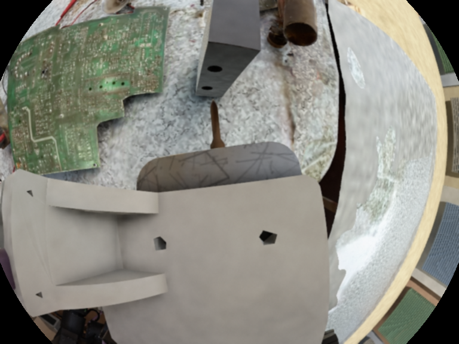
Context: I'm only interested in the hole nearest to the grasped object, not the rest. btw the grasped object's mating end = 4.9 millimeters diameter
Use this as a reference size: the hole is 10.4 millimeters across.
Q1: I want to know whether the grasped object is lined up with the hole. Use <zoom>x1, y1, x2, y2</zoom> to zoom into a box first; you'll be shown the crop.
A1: <zoom>170, 40, 270, 140</zoom>
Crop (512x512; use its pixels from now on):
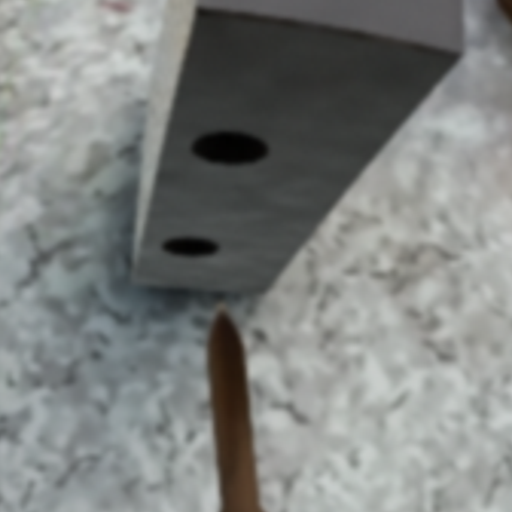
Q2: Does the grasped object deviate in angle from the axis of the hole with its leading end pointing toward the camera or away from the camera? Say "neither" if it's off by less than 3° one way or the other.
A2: neither
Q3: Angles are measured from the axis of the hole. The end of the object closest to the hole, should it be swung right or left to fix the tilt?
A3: It should be swung right.
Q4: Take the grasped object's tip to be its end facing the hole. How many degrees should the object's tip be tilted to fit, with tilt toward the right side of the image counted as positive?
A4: 8.0°
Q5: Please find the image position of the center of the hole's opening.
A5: (229, 148)
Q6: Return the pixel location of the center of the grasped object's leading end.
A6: (220, 295)
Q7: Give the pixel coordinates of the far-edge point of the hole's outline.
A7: (228, 164)
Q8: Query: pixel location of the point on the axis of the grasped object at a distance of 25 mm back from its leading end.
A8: (238, 483)
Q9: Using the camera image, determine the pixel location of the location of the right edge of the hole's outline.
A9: (269, 151)
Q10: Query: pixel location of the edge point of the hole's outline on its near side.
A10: (231, 131)
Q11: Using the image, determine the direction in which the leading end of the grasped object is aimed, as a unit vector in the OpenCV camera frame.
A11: [-0.10, -0.98, -0.14]
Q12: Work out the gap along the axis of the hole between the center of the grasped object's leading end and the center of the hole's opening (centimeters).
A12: 2.15 cm
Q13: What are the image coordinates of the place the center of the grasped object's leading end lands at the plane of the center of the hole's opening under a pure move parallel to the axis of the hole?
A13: (229, 148)
